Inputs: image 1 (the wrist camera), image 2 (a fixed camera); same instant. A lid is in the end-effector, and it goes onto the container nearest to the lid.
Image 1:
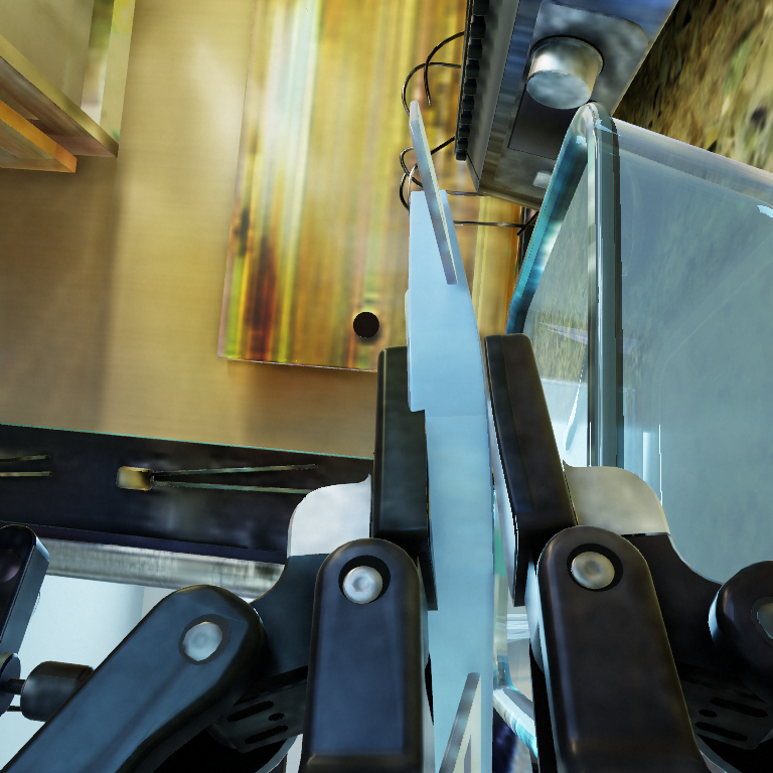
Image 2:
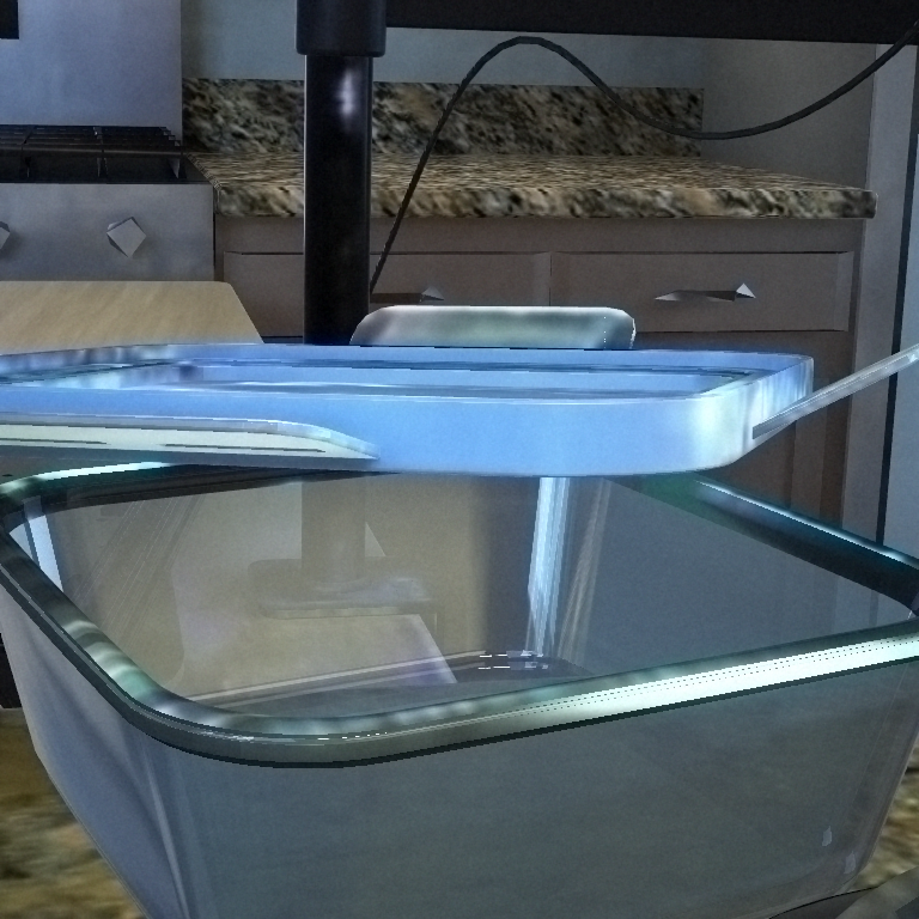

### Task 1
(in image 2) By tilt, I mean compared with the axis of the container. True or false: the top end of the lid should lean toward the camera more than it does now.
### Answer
True

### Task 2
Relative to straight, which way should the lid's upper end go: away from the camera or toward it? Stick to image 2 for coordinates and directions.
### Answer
Its upper end should go toward the camera.

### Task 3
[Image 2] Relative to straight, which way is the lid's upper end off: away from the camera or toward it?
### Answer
Its upper end is off away from the camera.

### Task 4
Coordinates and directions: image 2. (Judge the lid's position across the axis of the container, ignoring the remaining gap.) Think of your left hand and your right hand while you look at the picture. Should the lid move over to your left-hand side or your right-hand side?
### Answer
It should move over to the right-hand side.

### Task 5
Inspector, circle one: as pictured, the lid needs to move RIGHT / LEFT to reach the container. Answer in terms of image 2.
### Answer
Right

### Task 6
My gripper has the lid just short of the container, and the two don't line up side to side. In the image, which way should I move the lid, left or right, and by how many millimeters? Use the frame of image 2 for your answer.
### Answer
Right, 17 mm

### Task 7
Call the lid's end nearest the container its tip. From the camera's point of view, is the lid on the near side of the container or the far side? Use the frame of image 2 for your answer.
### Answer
The far side.
